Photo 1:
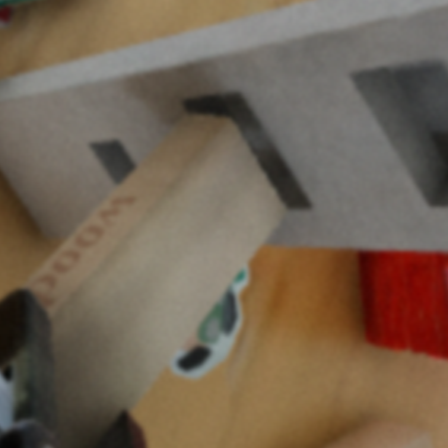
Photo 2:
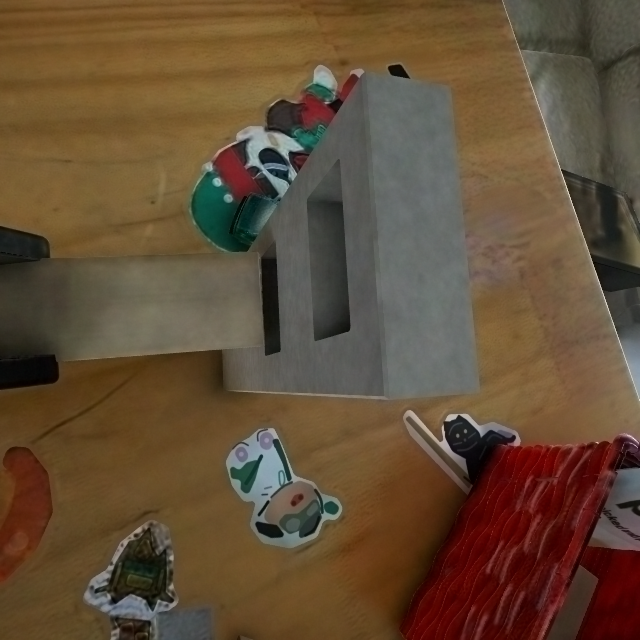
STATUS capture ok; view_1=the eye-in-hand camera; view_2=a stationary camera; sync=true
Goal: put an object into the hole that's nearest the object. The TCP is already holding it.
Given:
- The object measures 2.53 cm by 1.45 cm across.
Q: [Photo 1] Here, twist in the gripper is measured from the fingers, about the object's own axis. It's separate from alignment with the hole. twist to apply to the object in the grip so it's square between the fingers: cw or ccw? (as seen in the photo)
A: ccw
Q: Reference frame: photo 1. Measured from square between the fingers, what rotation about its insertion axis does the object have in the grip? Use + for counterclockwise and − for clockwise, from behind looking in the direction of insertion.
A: -4°
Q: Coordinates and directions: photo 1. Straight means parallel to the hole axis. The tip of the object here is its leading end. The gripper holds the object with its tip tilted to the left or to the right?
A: The tip is tilted to the right.
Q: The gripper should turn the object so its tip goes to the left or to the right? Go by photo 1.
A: So the tip goes to the left.
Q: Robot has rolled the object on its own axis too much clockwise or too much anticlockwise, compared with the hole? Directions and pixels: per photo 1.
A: clockwise
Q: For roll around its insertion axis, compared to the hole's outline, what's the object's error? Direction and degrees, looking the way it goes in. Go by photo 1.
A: Clockwise 6°
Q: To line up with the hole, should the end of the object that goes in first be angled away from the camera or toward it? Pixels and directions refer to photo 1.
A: away
